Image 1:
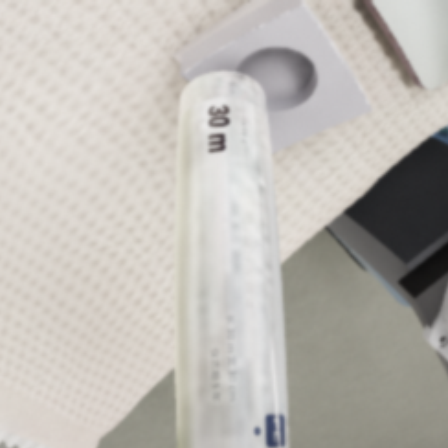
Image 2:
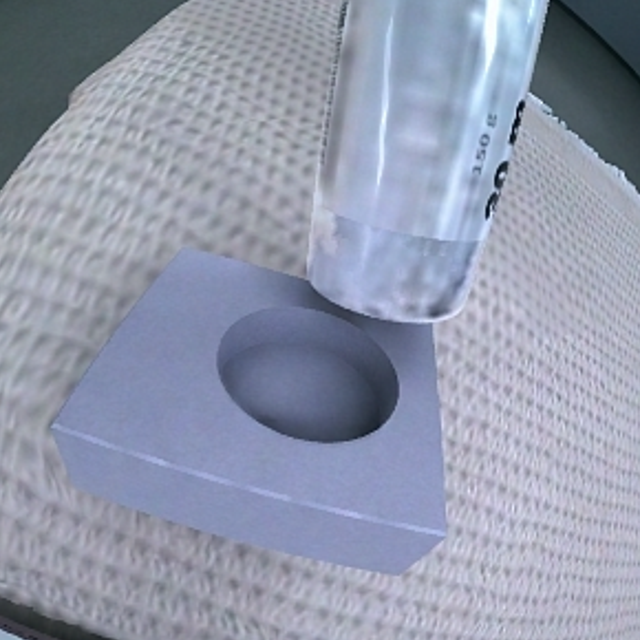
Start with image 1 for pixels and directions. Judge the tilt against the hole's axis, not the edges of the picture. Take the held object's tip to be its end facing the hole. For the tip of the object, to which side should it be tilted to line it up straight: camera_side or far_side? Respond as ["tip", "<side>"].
["tip", "far_side"]
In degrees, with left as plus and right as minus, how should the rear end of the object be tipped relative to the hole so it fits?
-2°
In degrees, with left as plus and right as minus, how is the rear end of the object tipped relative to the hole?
+2°
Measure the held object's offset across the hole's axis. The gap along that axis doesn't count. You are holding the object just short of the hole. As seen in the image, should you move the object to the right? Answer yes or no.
Yes
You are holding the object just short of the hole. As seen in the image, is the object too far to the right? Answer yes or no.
No
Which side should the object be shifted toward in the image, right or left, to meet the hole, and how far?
Right, 24.5 mm
